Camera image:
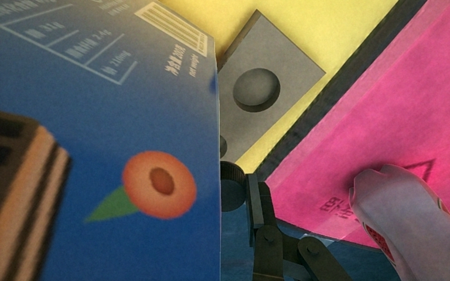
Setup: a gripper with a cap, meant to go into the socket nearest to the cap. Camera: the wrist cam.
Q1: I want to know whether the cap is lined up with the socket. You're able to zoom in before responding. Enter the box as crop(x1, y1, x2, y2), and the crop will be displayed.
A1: crop(150, 90, 270, 210)
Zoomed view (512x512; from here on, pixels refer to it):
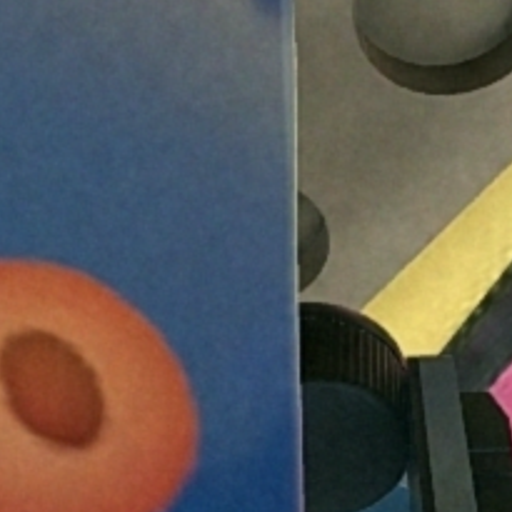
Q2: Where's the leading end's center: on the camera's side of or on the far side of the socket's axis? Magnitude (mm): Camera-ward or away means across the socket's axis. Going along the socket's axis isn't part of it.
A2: far side, 0.2 mm
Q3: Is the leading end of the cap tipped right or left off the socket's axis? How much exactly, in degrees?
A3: right, 4 degrees
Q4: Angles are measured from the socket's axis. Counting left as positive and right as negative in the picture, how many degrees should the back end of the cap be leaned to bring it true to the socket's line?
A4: -4°
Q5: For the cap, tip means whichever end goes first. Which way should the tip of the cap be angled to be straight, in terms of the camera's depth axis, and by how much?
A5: Toward the camera, 6°
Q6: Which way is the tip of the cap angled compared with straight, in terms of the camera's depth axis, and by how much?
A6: Away from the camera, 6°
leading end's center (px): [312, 375]
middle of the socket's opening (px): [243, 245]
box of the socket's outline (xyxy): [155, 174, 329, 308]
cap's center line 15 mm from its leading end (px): [309, 444]
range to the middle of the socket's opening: 18.0 cm
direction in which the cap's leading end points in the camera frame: [0.02, -0.53, 0.85]
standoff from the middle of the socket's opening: 33.1 mm
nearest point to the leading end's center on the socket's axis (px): [241, 377]
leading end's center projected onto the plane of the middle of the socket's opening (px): [303, 244]
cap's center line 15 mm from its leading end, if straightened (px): [317, 451]
